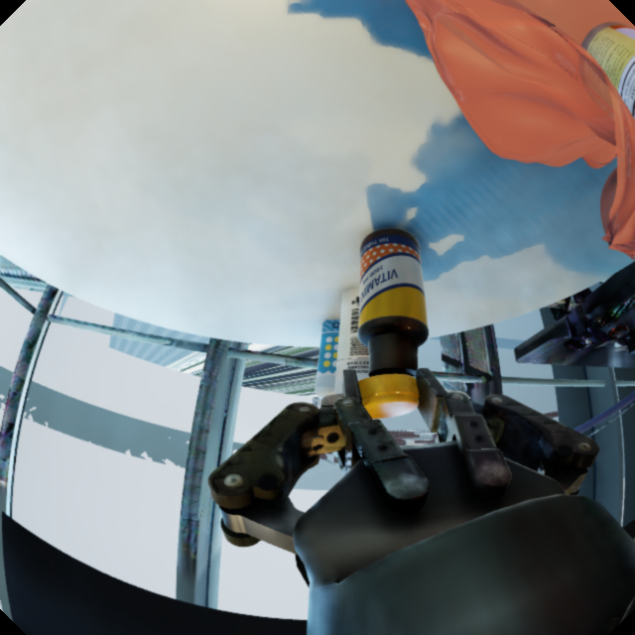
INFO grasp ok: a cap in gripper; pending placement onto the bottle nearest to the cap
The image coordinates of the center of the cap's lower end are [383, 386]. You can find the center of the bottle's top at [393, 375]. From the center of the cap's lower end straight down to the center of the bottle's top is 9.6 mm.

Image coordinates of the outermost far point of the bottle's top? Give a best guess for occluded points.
[392, 381]
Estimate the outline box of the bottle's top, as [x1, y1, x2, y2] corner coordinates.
[368, 367, 418, 381]
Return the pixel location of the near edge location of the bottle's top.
[393, 367]
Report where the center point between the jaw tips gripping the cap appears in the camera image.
[384, 384]
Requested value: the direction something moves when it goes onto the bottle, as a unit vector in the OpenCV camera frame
[0.10, -0.89, 0.44]
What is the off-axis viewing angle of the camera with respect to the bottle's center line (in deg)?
74
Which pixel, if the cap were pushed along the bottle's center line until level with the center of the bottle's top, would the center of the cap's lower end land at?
[384, 371]
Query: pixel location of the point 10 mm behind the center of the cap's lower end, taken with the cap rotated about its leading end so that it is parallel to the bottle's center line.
[383, 402]
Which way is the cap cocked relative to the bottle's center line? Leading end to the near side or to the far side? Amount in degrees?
5° to the far side
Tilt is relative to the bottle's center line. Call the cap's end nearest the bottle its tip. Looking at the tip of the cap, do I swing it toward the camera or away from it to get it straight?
Toward
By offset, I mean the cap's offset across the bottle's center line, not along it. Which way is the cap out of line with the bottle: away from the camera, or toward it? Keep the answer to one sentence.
It is out of line toward the camera.
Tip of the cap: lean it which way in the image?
Right
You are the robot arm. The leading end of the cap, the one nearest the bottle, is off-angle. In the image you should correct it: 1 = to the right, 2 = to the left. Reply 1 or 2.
1
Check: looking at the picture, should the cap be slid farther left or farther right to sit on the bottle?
Farther right
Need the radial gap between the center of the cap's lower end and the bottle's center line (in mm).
10.5
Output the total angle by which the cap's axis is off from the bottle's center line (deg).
9
